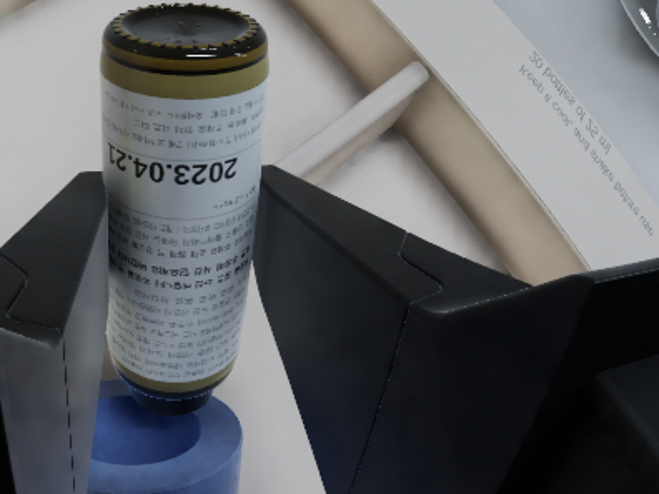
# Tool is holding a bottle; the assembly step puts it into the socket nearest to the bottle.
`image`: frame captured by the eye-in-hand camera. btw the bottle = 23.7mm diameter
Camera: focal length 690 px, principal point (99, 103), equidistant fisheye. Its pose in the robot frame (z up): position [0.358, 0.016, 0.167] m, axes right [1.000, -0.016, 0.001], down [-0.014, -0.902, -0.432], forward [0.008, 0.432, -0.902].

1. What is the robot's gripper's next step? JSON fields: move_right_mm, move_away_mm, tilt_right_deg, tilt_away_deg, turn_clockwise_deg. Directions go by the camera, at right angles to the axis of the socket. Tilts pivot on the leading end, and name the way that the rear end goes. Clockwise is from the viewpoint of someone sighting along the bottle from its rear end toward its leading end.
{"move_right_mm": -7.1, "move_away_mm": -10.8, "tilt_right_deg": -1, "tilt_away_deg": 20, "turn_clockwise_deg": 0}
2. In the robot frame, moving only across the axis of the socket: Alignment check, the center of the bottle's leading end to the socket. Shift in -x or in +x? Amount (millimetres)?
-x, 8 mm
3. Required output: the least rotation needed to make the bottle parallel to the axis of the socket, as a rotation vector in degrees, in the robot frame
[-20, 1, -1]
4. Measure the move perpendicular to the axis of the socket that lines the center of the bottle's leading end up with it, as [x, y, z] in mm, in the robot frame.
[-8.0, -5.0, 8.8]
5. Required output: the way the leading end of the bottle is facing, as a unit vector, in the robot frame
[0.02, -0.64, -0.76]
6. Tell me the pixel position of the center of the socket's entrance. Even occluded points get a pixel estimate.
(131, 427)
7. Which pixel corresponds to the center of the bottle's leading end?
(171, 383)
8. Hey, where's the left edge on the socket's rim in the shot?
(62, 425)
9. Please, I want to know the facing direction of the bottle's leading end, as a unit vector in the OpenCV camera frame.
[0.03, 0.91, 0.41]
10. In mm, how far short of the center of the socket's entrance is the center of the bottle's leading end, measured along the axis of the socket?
3 mm
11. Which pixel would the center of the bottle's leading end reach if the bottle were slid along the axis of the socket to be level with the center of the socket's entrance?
(171, 399)
